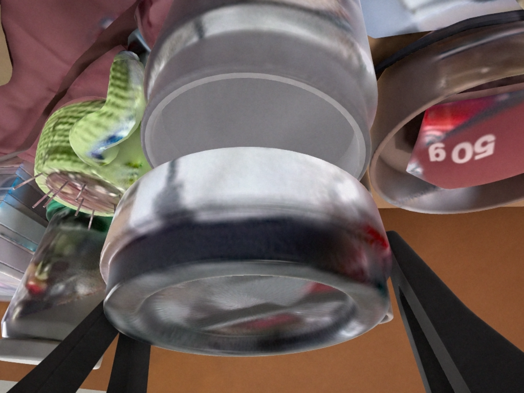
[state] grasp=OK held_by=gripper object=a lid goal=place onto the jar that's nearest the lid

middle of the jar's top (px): (254, 165)
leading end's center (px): (249, 240)
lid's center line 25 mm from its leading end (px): (249, 314)
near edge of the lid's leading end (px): (257, 144)
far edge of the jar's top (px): (249, 218)
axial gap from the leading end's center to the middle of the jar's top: 25.8 mm
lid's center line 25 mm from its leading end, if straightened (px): (241, 317)
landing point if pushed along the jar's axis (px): (255, 178)
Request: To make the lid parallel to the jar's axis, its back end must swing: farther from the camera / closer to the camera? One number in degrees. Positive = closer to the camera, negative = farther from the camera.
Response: -7
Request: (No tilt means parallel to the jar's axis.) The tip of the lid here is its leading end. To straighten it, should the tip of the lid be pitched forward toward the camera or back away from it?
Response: The tip should be pitched forward toward the camera.
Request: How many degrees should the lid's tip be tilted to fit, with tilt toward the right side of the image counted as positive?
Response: 5°
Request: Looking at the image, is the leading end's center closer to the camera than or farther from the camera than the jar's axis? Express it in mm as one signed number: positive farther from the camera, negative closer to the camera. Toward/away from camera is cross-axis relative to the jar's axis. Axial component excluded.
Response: 8.0
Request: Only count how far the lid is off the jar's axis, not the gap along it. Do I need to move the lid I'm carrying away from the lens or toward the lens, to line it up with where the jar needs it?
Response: I need to move it toward the lens.
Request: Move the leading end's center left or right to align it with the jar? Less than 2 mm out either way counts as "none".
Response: none
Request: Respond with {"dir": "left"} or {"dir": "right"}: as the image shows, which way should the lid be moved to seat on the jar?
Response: {"dir": "left"}
